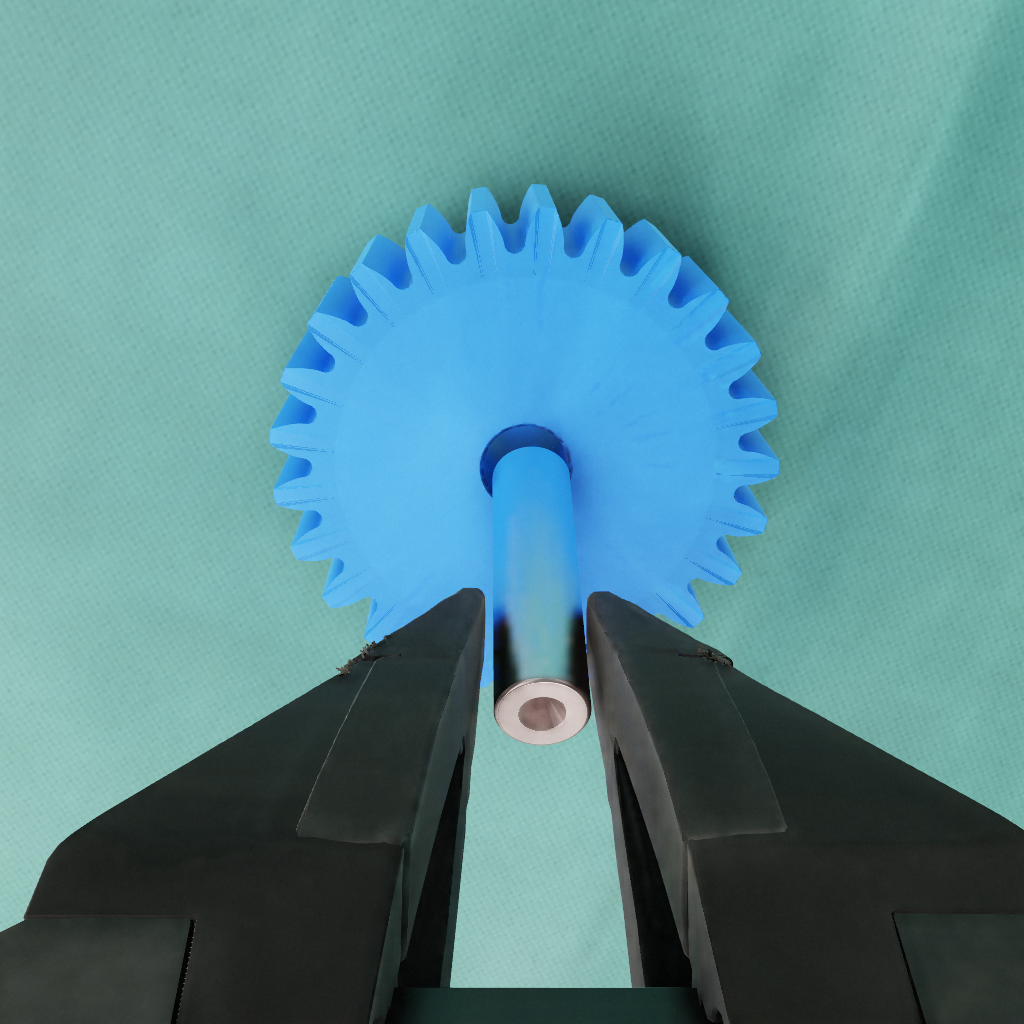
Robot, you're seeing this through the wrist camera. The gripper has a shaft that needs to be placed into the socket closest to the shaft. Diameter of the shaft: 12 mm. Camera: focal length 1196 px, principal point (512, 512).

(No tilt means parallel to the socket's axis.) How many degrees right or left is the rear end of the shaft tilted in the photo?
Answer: 2° left.

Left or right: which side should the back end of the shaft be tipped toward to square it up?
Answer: Right

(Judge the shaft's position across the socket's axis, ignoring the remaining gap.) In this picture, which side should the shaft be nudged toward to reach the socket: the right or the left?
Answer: It should be nudged toward the left.

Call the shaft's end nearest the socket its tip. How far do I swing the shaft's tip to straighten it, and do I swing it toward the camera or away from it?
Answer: 15°, away from the camera
